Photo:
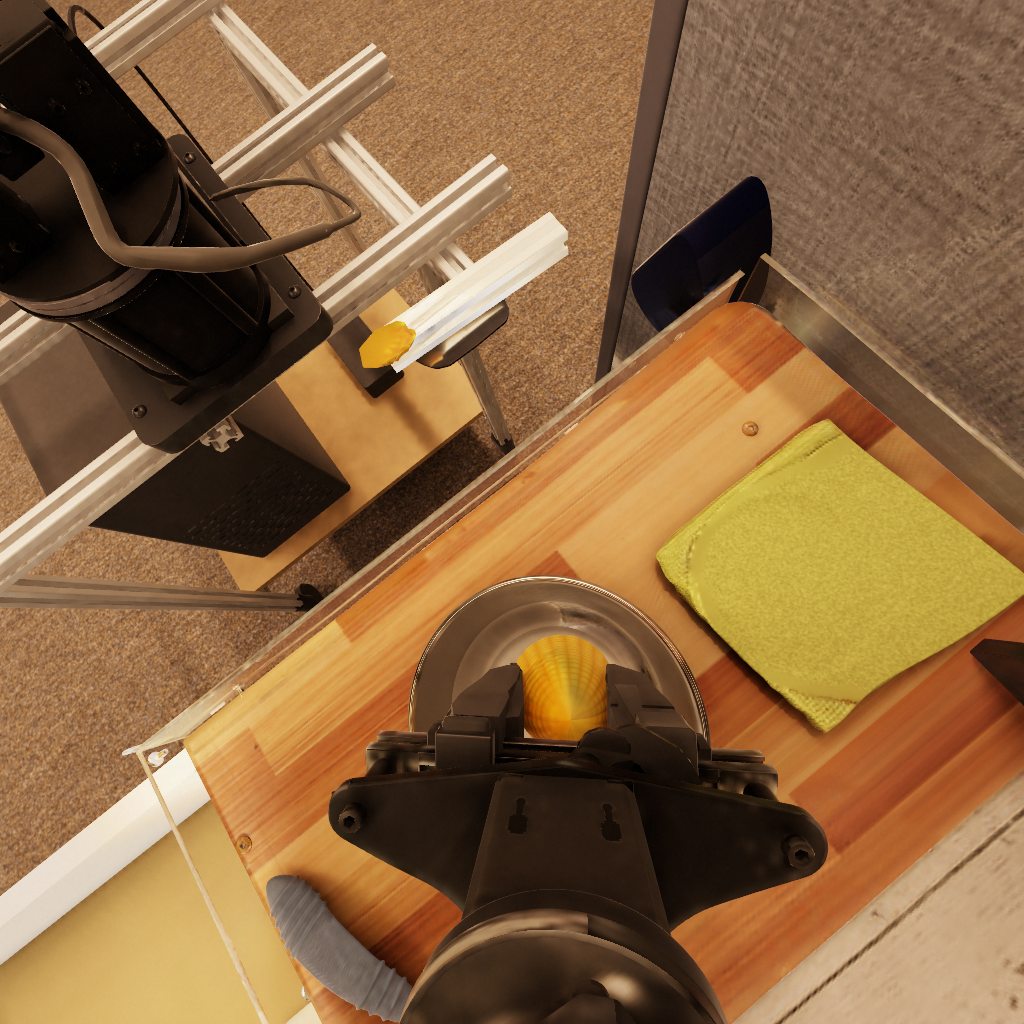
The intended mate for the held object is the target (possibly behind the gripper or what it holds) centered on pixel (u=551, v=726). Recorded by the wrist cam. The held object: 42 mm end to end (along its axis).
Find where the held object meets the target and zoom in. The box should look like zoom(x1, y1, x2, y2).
zoom(270, 330, 870, 930)
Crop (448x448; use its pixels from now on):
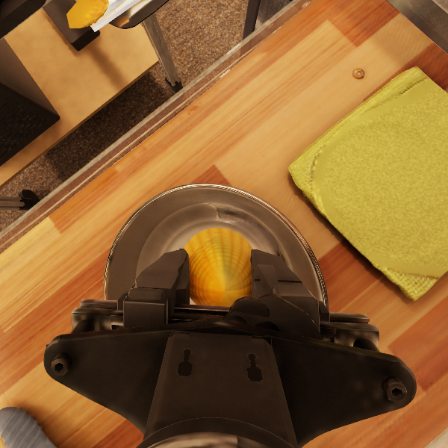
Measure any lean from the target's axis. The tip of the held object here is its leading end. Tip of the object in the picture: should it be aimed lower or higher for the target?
lower
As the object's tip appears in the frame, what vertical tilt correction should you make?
Tip tilted down
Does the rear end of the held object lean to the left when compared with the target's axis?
No
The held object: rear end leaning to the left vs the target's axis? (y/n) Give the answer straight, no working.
No
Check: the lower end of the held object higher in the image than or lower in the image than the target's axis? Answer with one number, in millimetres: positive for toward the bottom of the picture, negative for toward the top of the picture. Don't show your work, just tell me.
-14.5
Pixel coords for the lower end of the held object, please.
(218, 268)
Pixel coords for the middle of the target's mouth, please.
(210, 295)
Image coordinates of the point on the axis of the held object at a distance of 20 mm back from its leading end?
(220, 278)
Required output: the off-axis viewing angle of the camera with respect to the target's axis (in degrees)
13
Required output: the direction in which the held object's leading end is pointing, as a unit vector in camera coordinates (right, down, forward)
[0.06, 0.16, 0.99]
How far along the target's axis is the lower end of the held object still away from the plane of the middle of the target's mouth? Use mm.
Unclear when looking along the axis: probably 0 to 16 mm. A look from the side would help.
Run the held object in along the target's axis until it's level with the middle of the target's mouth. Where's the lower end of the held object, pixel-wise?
(219, 266)
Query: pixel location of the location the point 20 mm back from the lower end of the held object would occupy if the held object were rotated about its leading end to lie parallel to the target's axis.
(217, 275)
